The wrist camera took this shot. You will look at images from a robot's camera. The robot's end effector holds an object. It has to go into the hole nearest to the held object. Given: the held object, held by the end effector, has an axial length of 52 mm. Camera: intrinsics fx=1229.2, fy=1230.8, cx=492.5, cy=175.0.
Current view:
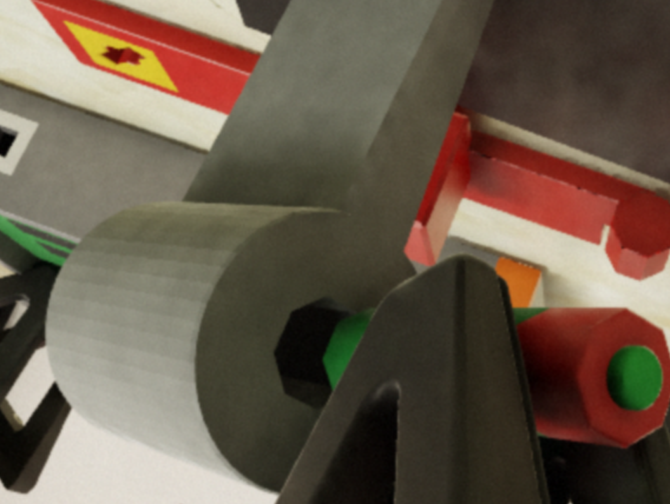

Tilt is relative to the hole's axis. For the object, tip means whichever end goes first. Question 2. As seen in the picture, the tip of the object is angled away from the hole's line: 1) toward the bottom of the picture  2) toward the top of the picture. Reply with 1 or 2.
1
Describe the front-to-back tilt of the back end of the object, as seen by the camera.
Leaning toward the camera
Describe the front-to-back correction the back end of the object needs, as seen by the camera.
Leaning away from the camera
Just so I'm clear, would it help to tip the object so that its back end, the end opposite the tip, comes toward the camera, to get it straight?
No
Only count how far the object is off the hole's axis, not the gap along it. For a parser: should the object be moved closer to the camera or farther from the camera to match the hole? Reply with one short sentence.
It should be moved closer to the camera.
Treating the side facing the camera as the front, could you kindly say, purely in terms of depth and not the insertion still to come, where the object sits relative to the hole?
Behind it
